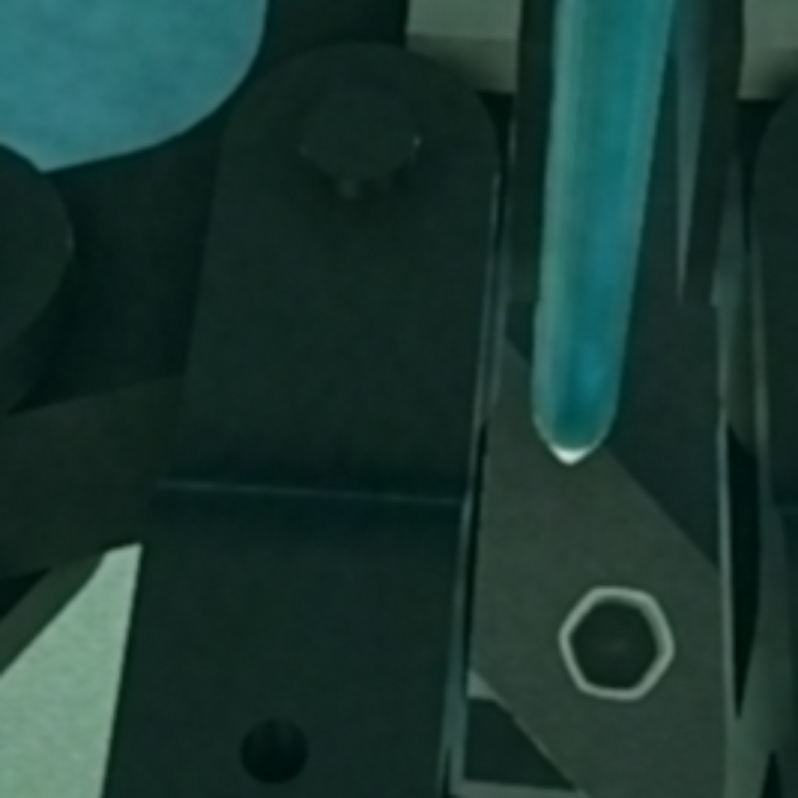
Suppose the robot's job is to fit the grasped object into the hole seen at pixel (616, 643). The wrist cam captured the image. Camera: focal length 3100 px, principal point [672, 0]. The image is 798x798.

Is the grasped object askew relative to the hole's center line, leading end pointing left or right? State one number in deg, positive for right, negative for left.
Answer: -1
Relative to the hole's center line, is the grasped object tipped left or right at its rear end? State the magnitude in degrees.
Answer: right, 1°
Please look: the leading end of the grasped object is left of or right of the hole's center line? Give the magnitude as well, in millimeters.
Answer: left, 5 mm
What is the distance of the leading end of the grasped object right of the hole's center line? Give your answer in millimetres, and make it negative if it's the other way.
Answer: -5
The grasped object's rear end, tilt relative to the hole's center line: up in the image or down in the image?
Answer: up
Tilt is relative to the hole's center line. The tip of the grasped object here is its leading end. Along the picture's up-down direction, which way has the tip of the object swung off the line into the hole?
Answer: Downward
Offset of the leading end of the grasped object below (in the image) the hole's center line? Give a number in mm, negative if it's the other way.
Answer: -17
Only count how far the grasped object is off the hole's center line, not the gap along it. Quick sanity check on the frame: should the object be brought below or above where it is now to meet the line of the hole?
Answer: Below
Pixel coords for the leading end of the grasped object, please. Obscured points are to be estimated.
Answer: [568, 461]
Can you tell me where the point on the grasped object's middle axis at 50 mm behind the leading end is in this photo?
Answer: [585, 290]
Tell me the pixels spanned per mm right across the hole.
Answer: 10.7
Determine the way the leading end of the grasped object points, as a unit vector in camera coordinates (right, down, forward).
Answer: [-0.06, 0.41, 0.91]
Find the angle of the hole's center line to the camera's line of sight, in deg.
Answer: 1°
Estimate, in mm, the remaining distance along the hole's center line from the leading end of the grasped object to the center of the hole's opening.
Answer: Hard to tell from nearly end-on: roughly 0 to 18 mm. A side view would settle it.
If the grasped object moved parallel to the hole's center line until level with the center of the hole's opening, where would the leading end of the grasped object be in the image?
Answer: [568, 463]
